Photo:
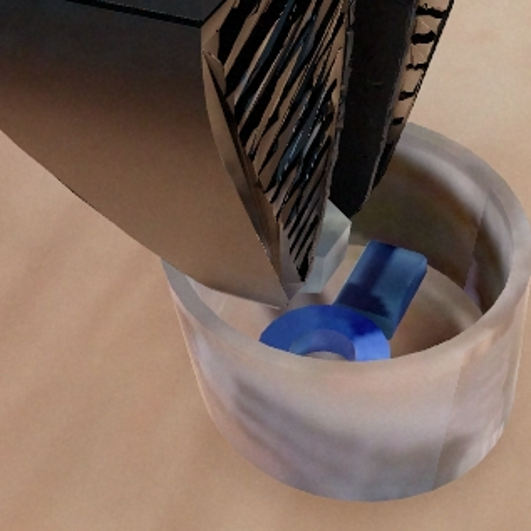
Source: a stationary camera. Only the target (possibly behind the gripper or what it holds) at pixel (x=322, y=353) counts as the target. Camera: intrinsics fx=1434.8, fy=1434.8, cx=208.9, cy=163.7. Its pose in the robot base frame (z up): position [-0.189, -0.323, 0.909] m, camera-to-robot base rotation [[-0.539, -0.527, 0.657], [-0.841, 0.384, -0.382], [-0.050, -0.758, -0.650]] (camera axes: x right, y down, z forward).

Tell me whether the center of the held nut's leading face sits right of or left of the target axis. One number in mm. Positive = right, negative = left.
-4

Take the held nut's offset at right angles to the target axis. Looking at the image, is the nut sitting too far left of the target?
Yes

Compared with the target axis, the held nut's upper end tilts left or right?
right

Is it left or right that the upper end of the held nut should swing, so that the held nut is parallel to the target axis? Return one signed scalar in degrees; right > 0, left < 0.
-6.3

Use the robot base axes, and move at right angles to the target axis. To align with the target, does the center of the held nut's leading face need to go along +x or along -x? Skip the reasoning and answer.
+x

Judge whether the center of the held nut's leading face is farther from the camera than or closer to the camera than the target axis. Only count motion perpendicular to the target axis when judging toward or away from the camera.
closer

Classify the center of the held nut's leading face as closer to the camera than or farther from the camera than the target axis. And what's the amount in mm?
closer, 4 mm

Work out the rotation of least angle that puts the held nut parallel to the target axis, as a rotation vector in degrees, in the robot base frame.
[-6, 2, 0]

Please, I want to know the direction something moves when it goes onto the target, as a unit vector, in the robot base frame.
[0.00, 0.00, -1.00]

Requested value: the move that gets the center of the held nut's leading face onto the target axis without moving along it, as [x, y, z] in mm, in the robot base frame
[0.7, -5.5, 0.0]

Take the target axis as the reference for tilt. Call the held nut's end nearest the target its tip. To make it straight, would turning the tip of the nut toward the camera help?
No

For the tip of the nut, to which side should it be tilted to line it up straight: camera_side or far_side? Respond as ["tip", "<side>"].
["tip", "far_side"]
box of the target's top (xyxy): [255, 304, 390, 406]
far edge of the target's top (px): (321, 304)
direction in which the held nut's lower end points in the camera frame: [-0.06, 0.78, 0.62]
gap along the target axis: 20 mm
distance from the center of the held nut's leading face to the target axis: 6 mm
